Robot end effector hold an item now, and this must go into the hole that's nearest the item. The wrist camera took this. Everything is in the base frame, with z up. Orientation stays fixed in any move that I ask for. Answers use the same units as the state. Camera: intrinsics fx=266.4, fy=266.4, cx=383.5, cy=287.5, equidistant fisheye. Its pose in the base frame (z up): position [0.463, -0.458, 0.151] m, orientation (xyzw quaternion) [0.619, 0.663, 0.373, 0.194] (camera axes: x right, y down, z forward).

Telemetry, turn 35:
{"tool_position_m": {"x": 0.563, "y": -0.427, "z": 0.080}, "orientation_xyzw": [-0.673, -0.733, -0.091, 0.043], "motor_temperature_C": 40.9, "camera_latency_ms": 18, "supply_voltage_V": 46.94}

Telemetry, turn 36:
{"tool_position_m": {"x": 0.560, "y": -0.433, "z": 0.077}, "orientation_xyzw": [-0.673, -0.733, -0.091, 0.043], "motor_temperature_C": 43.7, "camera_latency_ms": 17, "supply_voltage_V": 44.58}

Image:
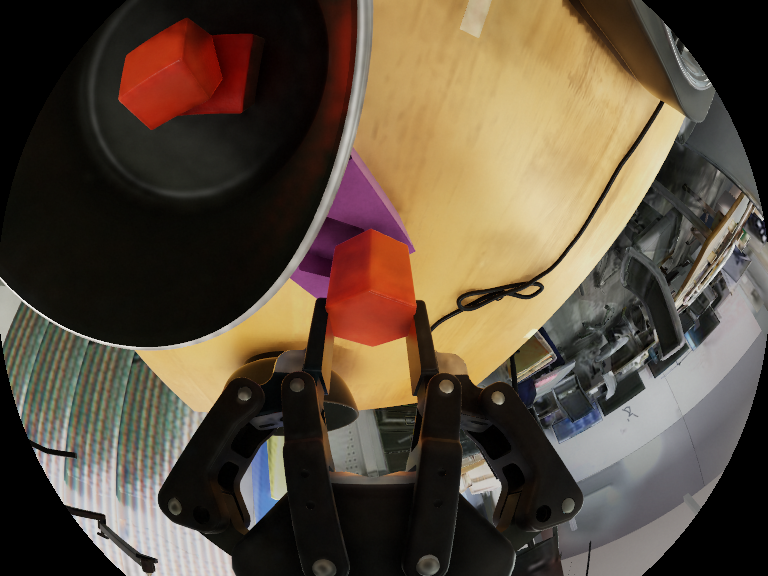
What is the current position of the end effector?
{"x": 0.560, "y": -0.433, "z": 0.077}
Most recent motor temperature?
43.7 C
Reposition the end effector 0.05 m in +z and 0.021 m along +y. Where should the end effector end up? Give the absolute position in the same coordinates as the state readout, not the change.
{"x": 0.560, "y": -0.412, "z": 0.127}
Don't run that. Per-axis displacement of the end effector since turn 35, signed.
{"x": -0.003, "y": -0.006, "z": -0.003}
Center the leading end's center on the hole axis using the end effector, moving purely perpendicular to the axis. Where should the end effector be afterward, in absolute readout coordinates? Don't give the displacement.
{"x": 0.559, "y": -0.455, "z": 0.077}
